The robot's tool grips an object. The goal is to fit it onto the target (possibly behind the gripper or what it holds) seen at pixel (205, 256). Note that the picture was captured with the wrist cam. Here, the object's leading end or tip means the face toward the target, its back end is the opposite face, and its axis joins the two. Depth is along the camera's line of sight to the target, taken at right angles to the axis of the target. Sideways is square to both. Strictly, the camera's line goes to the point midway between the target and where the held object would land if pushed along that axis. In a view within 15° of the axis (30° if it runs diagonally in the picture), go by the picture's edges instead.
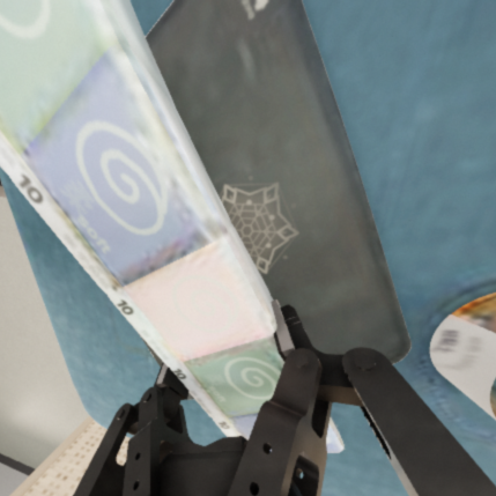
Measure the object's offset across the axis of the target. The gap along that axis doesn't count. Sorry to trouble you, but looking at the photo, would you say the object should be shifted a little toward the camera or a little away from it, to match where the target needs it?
away

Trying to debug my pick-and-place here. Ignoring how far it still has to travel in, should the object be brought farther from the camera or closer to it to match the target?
Farther

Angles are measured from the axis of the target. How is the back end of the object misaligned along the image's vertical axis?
Tilted down

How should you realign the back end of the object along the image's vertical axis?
Tilt it up

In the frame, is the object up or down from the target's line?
It's down from the line in the frame.
